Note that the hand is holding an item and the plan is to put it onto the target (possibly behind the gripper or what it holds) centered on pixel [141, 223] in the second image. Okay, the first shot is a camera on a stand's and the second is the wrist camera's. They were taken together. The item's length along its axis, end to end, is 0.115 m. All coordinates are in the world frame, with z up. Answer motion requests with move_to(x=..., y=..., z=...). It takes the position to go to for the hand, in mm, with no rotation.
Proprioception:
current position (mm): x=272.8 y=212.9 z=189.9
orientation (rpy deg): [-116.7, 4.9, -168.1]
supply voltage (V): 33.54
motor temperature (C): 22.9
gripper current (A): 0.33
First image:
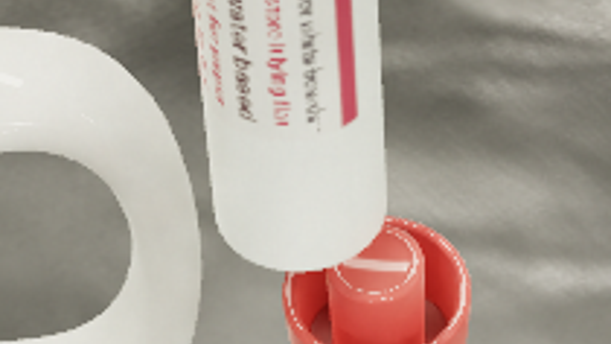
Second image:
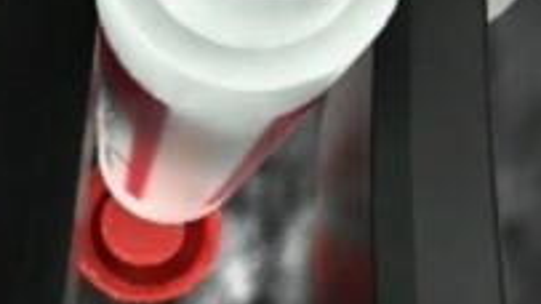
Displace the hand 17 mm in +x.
move_to(x=289.8, y=212.9, z=189.9)
